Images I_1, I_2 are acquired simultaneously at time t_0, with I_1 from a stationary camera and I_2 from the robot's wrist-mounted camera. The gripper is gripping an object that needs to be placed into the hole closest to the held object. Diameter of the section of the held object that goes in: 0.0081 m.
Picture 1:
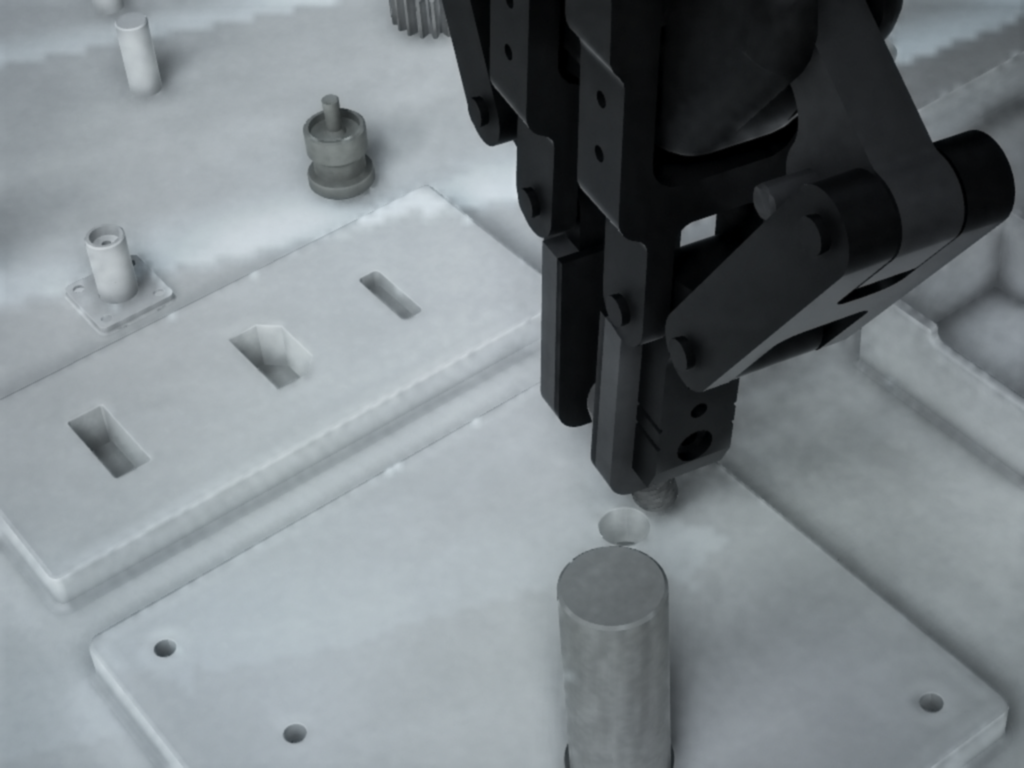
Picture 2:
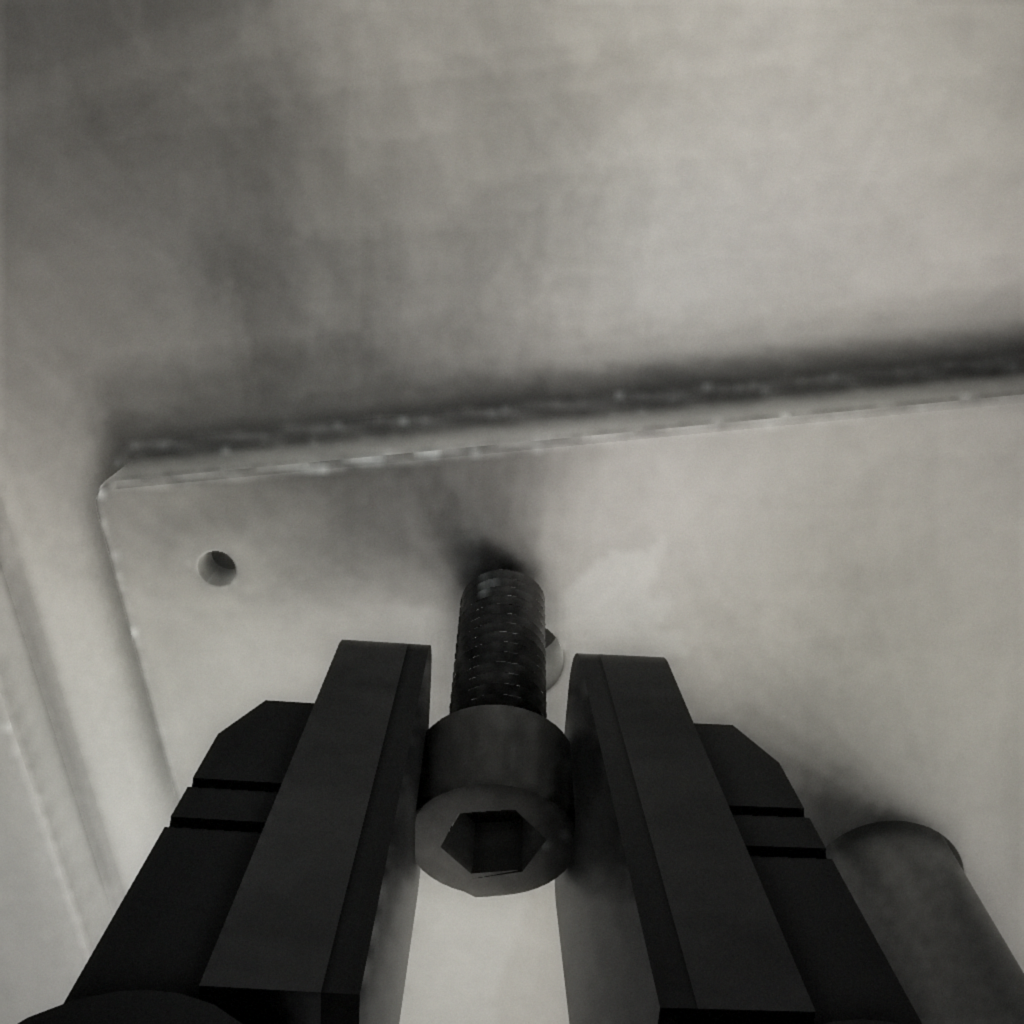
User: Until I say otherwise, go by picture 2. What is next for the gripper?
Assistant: Tilt the object's tail end 12 degrees nearer to the camera, pivoting on its leading end. Shift the object 2.0 mm to the right and 7.7 mm further from the camera. Then slide it straight in.
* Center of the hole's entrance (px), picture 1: (624, 526)
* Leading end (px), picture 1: (655, 493)
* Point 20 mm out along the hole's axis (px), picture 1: (621, 446)
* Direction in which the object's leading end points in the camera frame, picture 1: [0.24, 0.62, 0.75]
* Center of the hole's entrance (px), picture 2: (519, 660)
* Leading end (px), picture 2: (502, 601)
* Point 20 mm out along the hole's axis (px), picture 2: (515, 780)
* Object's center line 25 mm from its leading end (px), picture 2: (493, 807)
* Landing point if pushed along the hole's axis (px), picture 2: (503, 591)
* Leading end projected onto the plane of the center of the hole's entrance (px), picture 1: (655, 502)
